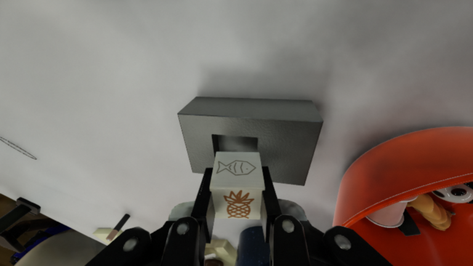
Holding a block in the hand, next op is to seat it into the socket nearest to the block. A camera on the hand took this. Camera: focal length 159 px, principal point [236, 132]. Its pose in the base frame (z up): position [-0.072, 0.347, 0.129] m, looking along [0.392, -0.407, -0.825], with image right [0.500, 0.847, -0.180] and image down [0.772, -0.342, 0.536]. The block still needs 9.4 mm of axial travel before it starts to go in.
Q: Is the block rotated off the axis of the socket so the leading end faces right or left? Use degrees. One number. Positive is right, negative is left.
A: -9
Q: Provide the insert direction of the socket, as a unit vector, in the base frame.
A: [0.00, 0.00, -1.00]
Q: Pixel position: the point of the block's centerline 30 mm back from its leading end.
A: [237, 204]
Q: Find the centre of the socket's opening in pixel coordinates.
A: [234, 154]
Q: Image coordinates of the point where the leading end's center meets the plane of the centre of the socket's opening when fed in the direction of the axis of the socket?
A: [239, 158]
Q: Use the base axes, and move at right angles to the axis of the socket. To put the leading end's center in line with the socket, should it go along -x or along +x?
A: -x
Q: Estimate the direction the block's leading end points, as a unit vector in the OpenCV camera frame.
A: [0.01, -0.54, 0.84]
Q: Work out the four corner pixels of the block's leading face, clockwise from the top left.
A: [215, 151], [259, 151], [256, 181], [218, 180]
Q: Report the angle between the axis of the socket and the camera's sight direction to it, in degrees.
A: 42 deg
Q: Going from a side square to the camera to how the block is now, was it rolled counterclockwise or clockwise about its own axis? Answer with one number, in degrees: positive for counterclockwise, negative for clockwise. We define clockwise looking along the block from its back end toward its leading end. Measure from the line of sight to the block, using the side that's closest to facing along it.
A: 0
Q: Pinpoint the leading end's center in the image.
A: [237, 167]
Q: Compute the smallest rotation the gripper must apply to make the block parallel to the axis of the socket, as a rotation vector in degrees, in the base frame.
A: [9, -4, 0]
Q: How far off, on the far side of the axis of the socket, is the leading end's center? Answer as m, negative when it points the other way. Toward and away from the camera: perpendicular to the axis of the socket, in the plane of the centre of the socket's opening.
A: 0.0036
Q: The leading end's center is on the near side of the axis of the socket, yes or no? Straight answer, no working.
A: no
